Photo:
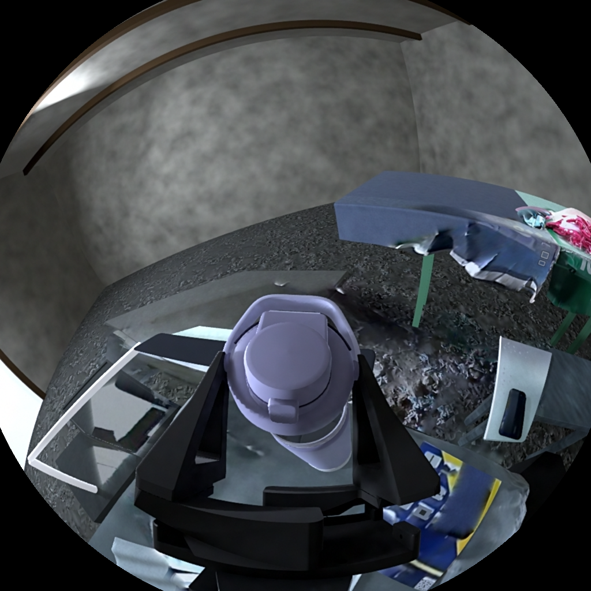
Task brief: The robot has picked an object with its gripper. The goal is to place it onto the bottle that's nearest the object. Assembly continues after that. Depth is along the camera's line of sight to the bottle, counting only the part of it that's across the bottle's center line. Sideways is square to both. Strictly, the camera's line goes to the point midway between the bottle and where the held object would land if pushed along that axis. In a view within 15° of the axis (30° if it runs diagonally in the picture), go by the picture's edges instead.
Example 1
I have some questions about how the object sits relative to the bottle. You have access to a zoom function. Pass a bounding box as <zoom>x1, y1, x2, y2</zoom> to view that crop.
<zoom>210, 300, 400, 490</zoom>
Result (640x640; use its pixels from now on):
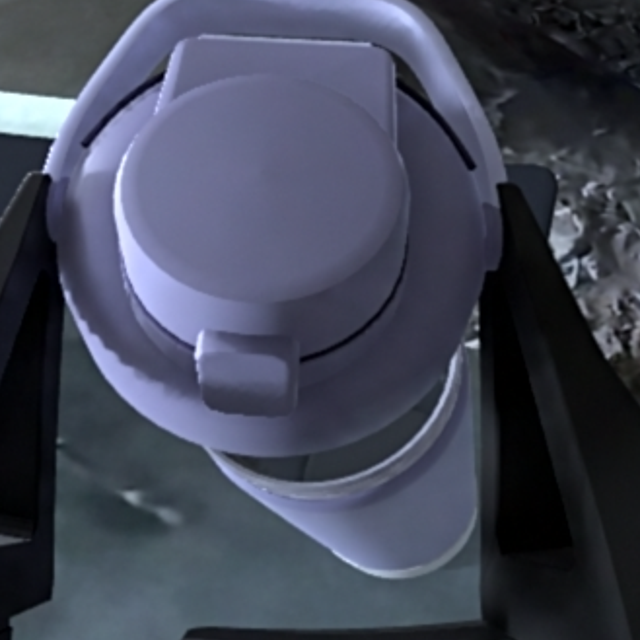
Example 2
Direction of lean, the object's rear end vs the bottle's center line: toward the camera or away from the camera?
toward
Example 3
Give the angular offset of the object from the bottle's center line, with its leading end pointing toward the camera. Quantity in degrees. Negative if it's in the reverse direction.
-5
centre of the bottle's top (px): [312, 351]
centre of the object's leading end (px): [273, 269]
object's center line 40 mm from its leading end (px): [269, 127]
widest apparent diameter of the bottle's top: 292 px
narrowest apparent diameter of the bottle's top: 256 px
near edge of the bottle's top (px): [380, 474]
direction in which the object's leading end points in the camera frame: [0.00, 0.77, 0.64]
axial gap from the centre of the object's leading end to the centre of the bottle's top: 0.0396 m
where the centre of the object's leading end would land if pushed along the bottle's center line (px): [316, 351]
